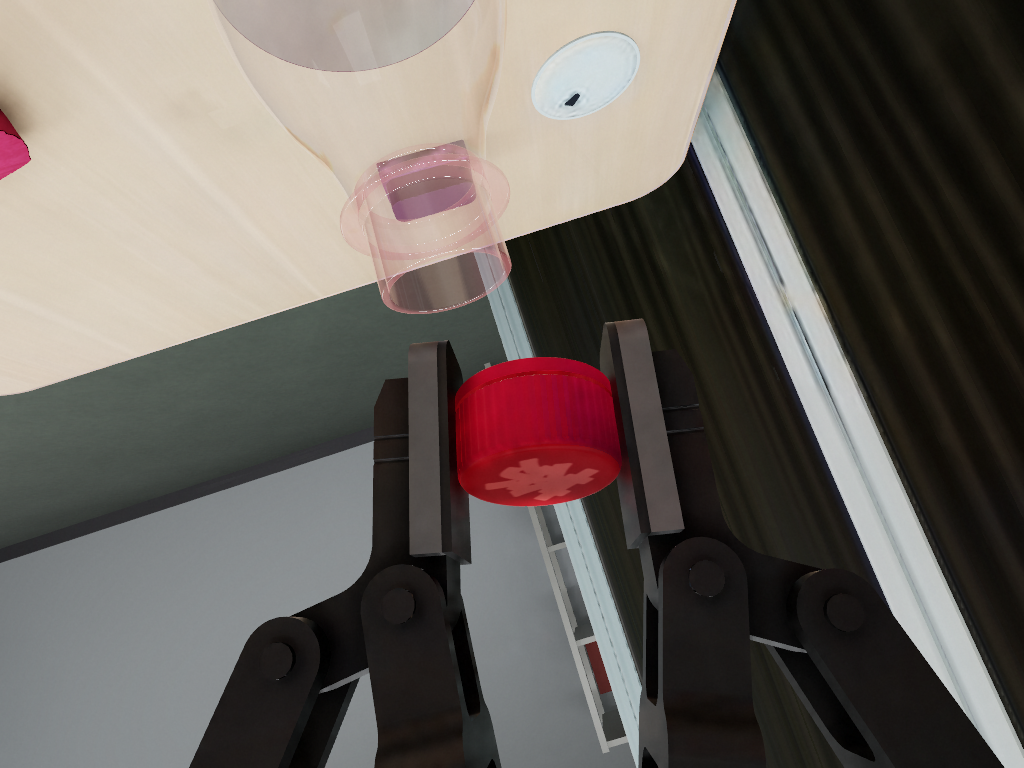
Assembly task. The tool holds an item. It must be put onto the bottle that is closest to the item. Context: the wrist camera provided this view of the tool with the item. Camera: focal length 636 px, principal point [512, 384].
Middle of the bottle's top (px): [448, 284]
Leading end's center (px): [533, 399]
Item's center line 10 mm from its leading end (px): [537, 447]
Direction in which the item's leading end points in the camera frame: [-0.07, -0.86, 0.51]
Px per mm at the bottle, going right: 5.4
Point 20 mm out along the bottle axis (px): [477, 384]
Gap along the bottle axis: 24.0 mm
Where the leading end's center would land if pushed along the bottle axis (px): [496, 285]
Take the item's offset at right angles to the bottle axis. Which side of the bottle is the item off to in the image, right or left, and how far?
Right, 8.8 mm
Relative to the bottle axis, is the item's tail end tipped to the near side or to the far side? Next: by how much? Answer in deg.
17° to the near side
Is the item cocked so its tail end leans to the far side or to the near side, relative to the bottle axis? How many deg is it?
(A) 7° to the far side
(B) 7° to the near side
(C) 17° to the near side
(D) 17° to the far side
C
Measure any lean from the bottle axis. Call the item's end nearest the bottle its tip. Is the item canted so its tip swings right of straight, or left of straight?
Right
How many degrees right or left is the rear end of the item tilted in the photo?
11° left.
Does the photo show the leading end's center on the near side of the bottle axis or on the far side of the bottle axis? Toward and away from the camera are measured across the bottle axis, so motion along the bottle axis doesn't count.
Far side
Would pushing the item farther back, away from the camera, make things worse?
Yes
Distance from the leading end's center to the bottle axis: 11.3 mm
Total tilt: 20°
